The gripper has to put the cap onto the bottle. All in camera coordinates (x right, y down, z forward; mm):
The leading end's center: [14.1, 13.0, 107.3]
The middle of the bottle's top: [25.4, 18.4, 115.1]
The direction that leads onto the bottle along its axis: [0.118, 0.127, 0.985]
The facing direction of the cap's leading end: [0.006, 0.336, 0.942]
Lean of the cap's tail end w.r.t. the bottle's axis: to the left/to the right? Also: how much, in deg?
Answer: 6° right

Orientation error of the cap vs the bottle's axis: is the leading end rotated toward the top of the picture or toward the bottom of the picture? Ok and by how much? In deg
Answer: 12° down

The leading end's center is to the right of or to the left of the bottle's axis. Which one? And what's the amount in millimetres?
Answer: 10.3 mm left

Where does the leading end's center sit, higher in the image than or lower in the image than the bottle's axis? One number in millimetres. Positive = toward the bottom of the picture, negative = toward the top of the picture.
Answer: -4.3
